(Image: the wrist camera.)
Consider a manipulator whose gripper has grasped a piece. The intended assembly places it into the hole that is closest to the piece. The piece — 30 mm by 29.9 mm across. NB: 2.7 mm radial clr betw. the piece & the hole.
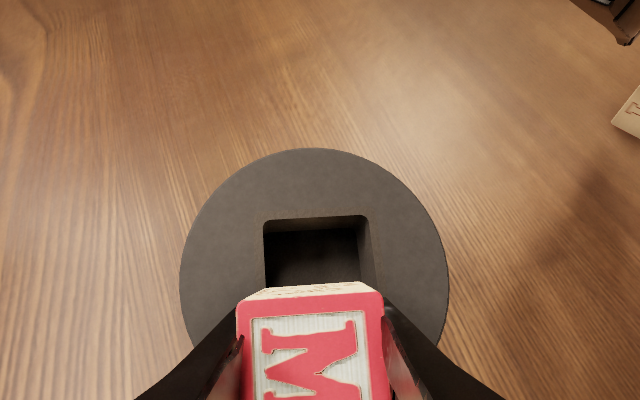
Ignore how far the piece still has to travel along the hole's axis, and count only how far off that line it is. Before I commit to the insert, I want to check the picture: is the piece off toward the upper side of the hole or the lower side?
It's off toward the lower side in the picture.

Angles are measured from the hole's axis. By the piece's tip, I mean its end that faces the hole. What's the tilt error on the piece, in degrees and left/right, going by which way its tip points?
8.7° right

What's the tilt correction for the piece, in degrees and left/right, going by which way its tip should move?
8.7° left

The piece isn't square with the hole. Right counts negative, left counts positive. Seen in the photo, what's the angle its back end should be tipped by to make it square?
-8.7°

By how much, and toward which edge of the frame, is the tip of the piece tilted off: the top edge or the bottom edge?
9.2° toward the top edge

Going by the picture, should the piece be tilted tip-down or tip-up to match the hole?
tip-down

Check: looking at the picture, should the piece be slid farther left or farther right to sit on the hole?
Farther right
